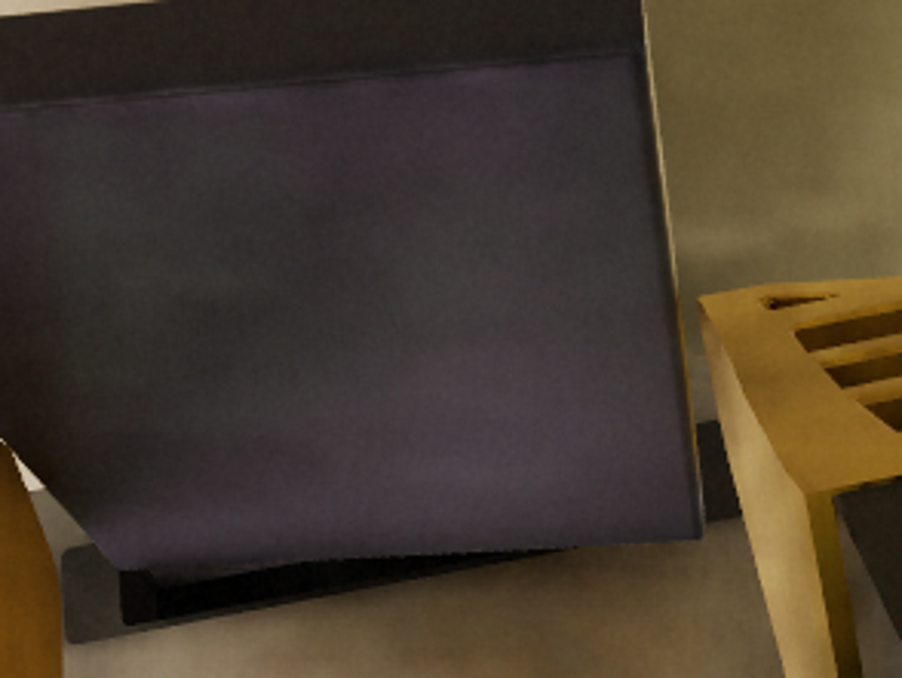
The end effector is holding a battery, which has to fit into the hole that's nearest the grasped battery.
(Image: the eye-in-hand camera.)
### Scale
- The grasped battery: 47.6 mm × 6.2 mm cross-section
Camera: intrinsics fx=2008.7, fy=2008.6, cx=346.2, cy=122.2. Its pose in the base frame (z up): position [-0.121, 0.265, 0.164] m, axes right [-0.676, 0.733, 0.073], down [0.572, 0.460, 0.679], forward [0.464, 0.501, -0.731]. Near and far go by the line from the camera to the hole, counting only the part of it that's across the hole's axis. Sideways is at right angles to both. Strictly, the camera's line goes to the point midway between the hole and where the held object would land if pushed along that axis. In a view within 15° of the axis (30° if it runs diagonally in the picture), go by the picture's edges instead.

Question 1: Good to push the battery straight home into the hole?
No. Twist the battery 8.2 deg counterclockwise, as seen from its rear end. Then guide it straight in.
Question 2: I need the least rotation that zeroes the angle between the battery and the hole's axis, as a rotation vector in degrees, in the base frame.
[0, 0, 0]
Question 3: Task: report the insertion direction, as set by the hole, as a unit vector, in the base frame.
[0.54, 0.80, -0.26]
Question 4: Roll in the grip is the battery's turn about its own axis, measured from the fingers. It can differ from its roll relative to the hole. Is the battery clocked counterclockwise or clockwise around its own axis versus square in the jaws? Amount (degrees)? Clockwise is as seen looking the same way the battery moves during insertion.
clockwise, 9.0 deg
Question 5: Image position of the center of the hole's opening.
(403, 531)
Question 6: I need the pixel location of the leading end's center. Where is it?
(403, 521)
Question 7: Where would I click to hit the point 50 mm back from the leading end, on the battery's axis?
(262, 234)
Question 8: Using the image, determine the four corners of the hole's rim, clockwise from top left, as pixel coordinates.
(116, 546), (687, 433), (706, 514), (122, 627)
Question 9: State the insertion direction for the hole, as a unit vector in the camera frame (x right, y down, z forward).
[0.20, 0.50, 0.84]
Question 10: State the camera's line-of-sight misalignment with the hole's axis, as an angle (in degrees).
21.5 deg
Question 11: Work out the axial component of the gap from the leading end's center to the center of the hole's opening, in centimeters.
0.29 cm
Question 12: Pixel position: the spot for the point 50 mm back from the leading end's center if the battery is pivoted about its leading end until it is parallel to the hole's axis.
(256, 239)
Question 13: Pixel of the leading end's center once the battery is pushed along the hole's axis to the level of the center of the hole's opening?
(409, 533)
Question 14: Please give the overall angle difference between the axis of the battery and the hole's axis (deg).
0.5 deg
